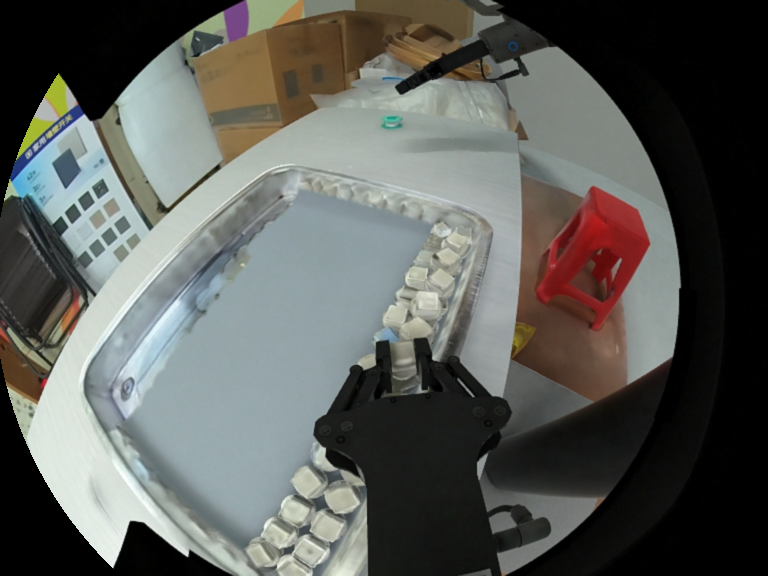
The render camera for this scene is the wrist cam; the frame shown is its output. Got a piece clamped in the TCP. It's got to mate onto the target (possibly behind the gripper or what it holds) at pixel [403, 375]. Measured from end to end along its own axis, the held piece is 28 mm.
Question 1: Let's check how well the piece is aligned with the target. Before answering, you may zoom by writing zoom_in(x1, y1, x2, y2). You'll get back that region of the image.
zoom_in(360, 330, 460, 430)
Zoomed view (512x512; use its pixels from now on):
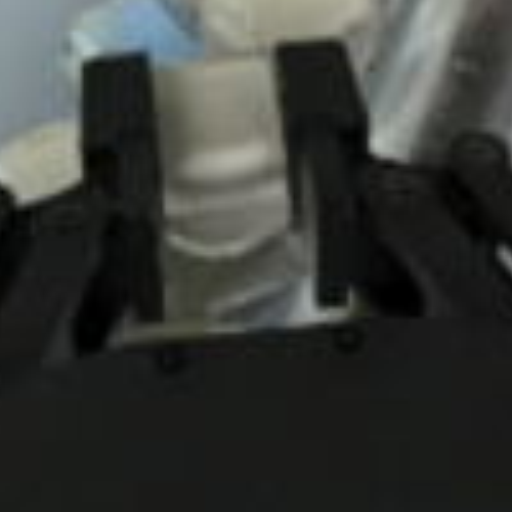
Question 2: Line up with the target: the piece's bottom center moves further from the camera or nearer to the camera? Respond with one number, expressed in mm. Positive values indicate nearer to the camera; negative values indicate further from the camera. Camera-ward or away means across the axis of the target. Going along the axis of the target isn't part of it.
+2
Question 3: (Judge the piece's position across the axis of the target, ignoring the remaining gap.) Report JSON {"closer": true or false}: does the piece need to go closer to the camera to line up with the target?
{"closer": true}
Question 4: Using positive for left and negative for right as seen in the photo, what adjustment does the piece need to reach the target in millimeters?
-2 mm
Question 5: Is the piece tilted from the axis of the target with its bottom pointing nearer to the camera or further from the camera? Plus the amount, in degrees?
0.9° nearer
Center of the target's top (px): [220, 234]
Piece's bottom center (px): [213, 196]
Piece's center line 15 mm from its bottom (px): [215, 156]
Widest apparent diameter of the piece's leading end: 136 px
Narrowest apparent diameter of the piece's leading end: 124 px
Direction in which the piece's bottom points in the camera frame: [0.04, 0.62, 0.78]
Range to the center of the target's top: 21.1 cm
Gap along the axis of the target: 10 mm
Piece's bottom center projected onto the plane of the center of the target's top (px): [210, 219]
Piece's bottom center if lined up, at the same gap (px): [223, 212]
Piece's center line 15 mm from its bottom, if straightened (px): [217, 158]
